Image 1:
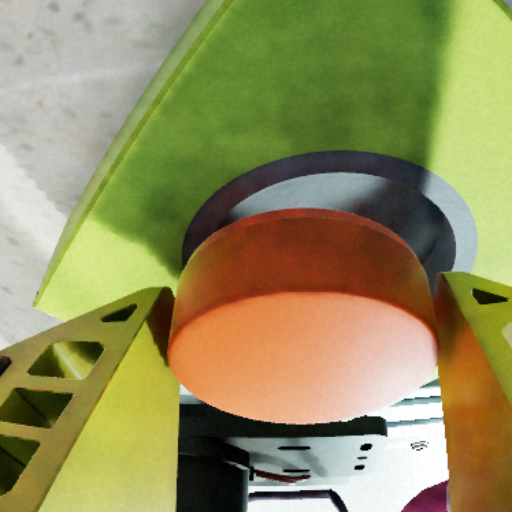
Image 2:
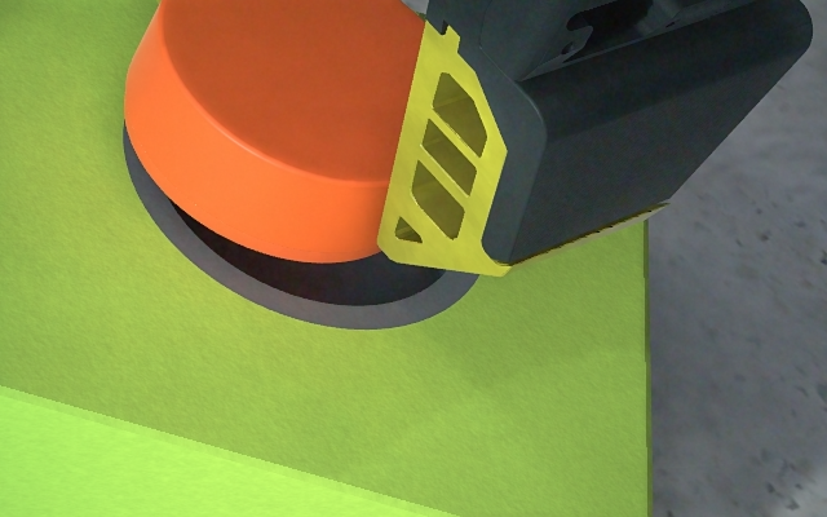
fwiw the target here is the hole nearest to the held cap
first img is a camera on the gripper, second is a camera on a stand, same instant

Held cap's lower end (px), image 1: (303,296)
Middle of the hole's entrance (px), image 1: (331,272)
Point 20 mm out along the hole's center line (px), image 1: (338,357)
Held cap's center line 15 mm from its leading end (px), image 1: (304,359)
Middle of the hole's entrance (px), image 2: (310,177)
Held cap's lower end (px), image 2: (275,143)
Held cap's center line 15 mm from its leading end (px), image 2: (309,76)
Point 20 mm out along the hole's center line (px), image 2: (354,90)
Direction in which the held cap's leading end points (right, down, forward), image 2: [-0.37, 0.65, 0.66]
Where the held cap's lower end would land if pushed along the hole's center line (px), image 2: (269,156)
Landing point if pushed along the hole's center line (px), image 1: (302,285)
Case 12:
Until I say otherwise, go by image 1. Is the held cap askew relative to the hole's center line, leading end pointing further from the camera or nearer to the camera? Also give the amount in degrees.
Further, 1°
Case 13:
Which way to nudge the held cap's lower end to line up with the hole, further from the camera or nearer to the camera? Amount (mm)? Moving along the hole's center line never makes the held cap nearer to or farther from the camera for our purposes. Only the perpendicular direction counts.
Nearer, 4 mm
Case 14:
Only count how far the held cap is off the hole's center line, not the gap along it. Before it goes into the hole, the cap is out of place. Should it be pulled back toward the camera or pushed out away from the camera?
Pulled back
